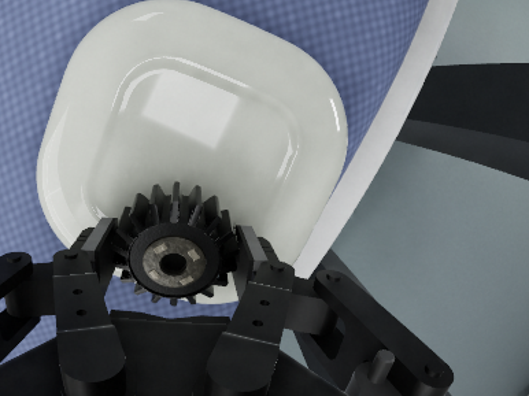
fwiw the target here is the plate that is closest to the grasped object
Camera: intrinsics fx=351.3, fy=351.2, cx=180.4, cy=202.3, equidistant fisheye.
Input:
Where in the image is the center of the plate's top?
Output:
(193, 170)
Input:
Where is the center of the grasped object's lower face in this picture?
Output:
(176, 234)
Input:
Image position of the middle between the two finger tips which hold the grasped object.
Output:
(175, 245)
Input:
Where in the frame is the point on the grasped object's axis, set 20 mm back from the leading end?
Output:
(174, 260)
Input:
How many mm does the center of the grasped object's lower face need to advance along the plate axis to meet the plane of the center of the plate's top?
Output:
Can't tell exactly when looking along the axis: roughly 0 to 13 mm. A side view would help.
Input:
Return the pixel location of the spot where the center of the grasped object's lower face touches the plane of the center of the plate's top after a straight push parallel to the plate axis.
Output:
(176, 230)
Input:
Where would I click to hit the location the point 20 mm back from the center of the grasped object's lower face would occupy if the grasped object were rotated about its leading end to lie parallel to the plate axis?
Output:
(174, 253)
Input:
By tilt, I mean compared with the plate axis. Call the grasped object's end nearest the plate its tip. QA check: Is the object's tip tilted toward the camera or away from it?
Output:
The tip is tilted 10.0° toward the camera.
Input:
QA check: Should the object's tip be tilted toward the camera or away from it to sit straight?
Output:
The tip should be tilted 10.0° away from the camera.
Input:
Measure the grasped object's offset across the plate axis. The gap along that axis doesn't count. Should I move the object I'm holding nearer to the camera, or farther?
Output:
I should move it nearer.
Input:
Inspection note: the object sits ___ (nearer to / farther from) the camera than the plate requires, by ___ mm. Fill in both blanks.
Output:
Farther from, 28 mm
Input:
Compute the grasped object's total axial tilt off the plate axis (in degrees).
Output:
10.0°
